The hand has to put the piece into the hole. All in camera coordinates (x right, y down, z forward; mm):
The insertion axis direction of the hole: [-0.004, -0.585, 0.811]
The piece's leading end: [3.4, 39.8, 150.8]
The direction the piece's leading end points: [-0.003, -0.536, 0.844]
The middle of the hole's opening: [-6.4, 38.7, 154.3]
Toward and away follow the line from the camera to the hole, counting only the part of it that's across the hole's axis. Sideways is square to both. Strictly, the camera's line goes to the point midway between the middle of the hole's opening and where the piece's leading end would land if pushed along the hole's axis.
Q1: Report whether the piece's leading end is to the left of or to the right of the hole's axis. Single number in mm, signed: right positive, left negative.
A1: 10
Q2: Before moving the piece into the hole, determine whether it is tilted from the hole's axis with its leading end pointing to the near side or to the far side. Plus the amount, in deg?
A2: 3° to the far side
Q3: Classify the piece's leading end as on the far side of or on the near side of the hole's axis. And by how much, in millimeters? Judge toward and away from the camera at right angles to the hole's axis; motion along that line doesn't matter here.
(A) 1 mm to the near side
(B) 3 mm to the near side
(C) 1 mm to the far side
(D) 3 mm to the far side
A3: A
